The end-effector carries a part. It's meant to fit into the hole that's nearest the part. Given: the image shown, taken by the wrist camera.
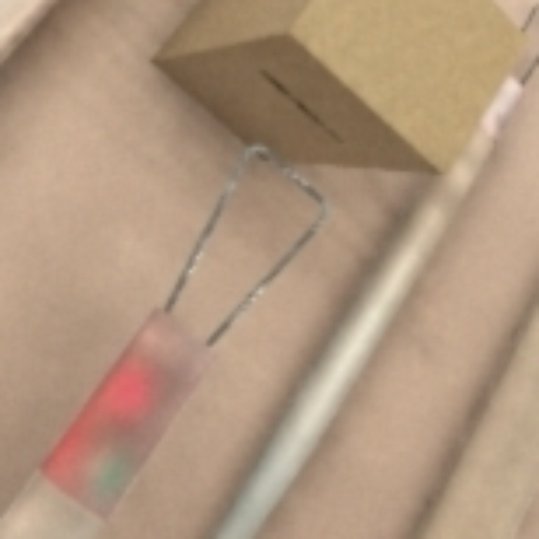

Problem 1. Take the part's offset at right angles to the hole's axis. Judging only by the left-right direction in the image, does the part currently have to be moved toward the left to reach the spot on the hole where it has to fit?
Yes

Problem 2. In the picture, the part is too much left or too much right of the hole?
Too much right

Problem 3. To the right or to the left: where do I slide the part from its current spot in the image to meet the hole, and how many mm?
To the left, 6 mm
